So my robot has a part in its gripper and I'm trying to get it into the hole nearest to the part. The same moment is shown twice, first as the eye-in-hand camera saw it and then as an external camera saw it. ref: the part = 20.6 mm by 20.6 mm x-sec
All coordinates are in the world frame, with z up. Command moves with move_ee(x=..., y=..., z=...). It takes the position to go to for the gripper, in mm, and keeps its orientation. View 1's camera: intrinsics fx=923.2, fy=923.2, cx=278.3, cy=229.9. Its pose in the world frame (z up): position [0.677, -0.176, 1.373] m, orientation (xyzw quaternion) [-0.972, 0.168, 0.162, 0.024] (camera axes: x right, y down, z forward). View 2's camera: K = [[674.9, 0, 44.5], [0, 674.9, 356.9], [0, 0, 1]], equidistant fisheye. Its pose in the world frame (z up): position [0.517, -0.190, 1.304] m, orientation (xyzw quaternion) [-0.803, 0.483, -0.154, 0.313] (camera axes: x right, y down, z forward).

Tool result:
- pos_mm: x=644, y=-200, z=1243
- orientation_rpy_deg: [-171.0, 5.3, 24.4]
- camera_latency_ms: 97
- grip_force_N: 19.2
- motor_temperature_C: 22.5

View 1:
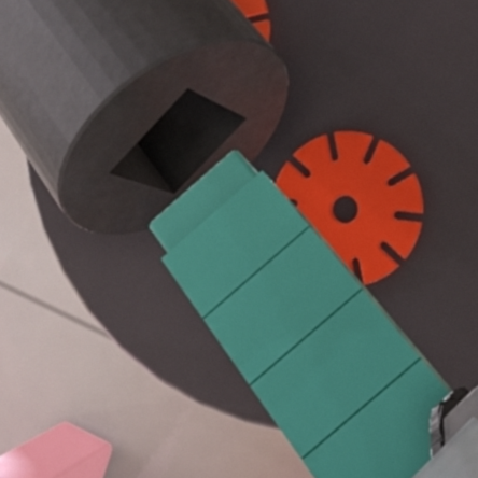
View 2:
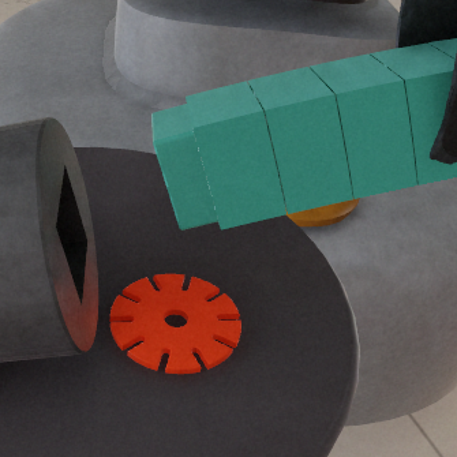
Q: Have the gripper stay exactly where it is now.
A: move_ee(x=644, y=-200, z=1243)
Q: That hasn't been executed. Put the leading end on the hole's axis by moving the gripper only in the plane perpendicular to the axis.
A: move_ee(x=643, y=-203, z=1232)
